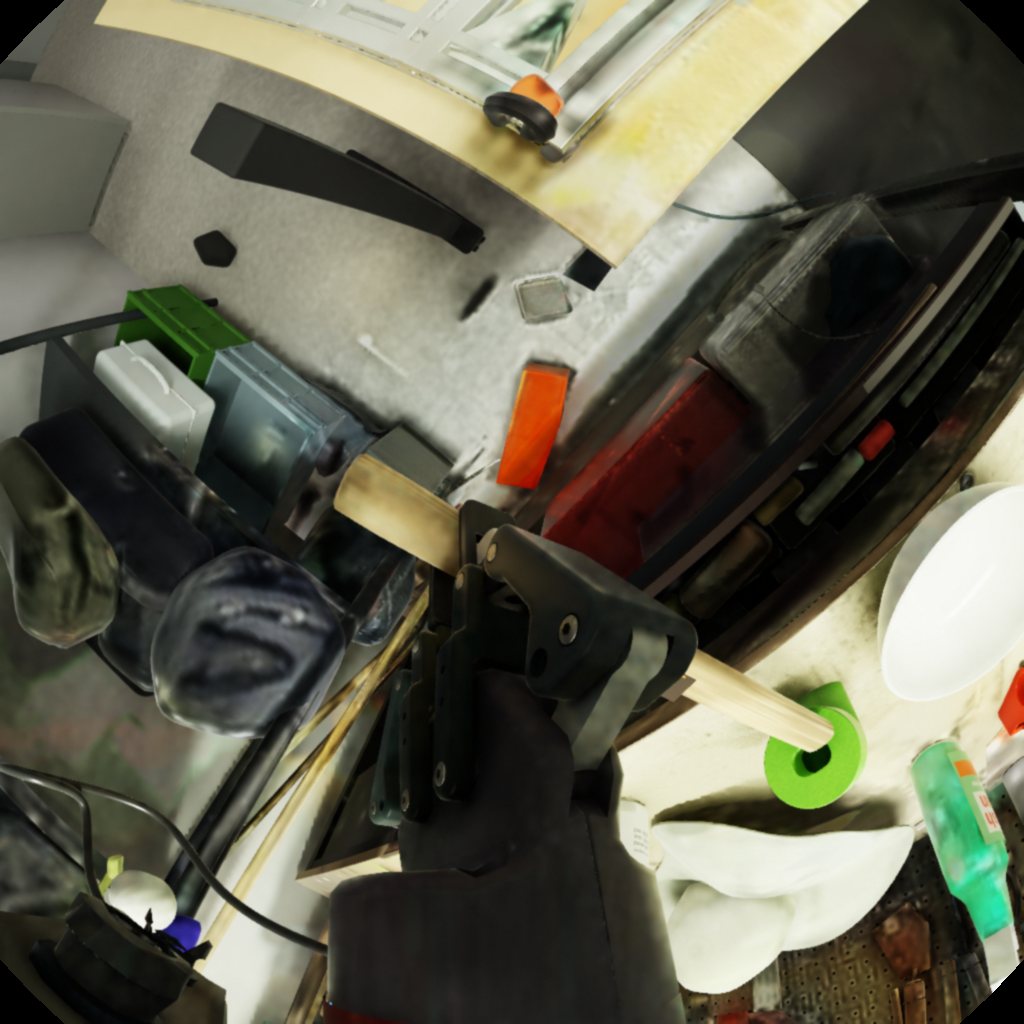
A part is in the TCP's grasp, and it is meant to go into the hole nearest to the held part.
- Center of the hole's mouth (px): (811, 758)
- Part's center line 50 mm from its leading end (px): (772, 714)
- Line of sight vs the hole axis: 15°
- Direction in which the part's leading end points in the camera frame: [0.85, 0.51, 0.15]
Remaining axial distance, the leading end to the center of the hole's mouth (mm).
Can't tell exactly from nearly end-on: roughly 0 to 19 mm. A look from the side would settle it.
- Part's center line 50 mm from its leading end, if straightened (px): (796, 740)
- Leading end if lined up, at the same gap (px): (809, 758)
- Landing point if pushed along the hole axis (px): (820, 736)
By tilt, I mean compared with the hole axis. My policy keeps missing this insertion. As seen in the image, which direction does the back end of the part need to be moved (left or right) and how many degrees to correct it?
Right, 14 degrees
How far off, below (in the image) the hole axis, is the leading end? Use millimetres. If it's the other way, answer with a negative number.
-12.2
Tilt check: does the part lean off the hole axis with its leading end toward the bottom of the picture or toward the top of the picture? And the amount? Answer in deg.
Down, 20°
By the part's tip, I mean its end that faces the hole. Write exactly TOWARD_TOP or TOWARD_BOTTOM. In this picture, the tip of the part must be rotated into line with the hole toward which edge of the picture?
TOWARD_TOP
